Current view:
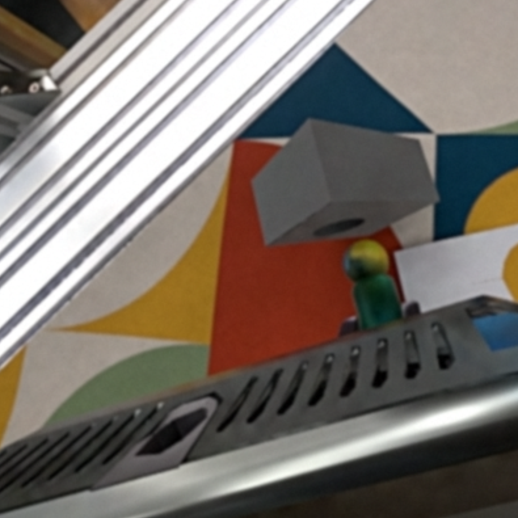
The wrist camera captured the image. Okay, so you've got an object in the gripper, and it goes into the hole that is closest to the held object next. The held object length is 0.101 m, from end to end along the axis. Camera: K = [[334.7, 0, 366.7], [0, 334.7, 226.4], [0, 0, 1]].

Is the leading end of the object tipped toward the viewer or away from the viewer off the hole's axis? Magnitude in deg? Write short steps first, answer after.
If it were straight, the object would be seen about 81° from end-on
It's seen about 74° from end-on
Its tail end leans 81 - 74 = 7° toward the viewer, so its leading end points away from the viewer
Final answer: Away, 7°
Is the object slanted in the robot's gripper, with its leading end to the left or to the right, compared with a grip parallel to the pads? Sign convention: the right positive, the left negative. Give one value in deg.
-1
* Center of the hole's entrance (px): (339, 227)
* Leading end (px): (359, 241)
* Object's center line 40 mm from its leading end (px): (379, 309)
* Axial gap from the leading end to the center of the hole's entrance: 11.3 mm
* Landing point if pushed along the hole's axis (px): (354, 223)
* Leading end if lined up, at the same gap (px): (344, 246)
